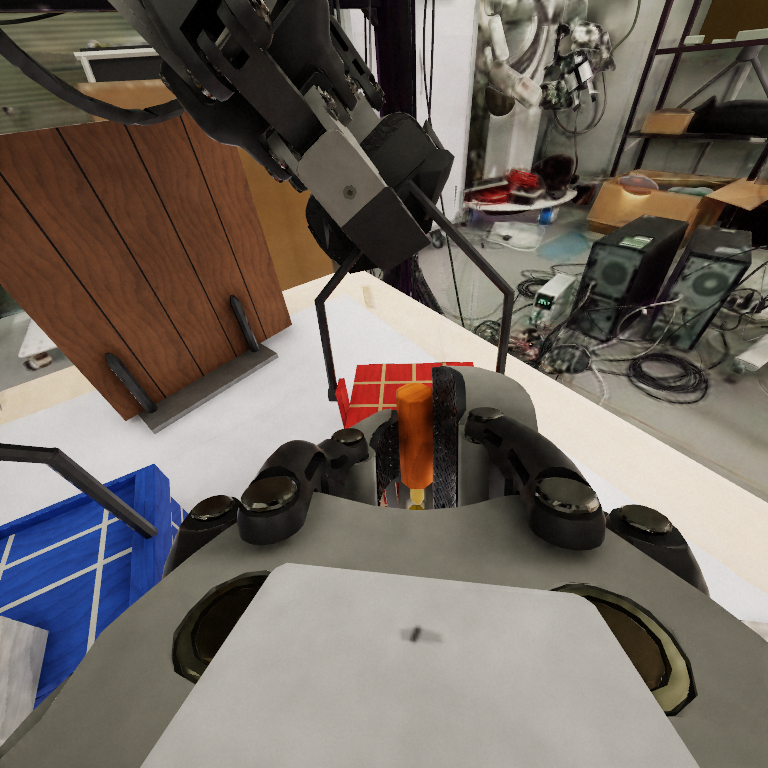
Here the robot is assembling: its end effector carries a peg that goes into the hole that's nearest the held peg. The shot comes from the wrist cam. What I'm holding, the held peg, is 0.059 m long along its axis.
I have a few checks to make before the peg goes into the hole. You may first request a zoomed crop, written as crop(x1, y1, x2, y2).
crop(370, 440, 470, 540)
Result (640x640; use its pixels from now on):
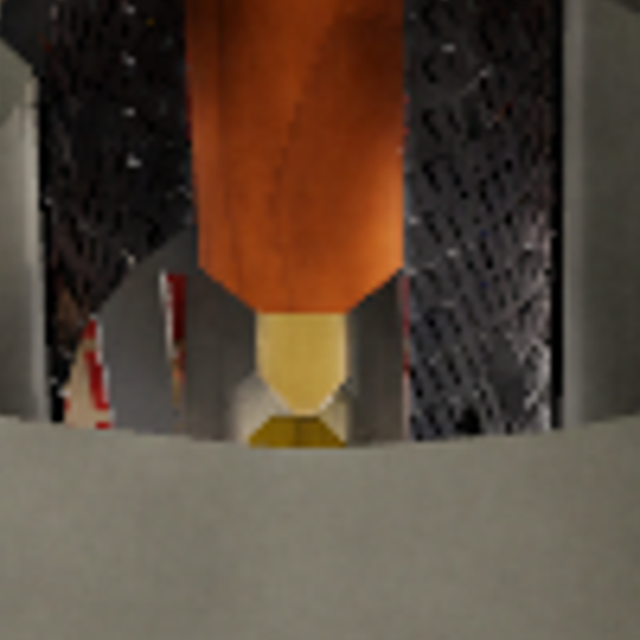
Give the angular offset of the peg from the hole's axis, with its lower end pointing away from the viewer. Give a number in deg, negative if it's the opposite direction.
-12
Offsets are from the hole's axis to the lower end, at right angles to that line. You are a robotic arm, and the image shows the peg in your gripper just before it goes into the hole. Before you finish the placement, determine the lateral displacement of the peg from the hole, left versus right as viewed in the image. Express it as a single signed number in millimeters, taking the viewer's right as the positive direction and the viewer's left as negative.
+0.8 mm
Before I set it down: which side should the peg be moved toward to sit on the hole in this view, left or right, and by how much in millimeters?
Left, 0.8 millimeters
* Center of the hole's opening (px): (293, 420)
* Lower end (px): (304, 399)
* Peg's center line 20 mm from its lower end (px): (298, 192)
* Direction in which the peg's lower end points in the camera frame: [0.07, 0.85, 0.51]
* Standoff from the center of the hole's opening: 2.0 mm
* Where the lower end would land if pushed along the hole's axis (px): (304, 413)
